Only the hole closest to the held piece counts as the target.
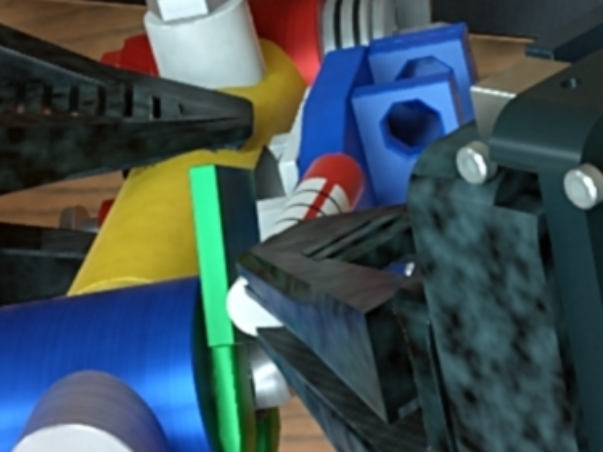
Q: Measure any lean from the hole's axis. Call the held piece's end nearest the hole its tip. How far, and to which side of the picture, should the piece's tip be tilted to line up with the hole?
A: 6° to the left
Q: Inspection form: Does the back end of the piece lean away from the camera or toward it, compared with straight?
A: The back end leans 3° away from the camera.
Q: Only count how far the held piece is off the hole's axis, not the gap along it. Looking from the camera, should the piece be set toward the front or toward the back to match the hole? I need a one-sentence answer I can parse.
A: It should be set toward the back.
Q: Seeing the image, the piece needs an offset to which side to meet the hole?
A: The right
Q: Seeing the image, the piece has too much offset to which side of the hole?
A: The left
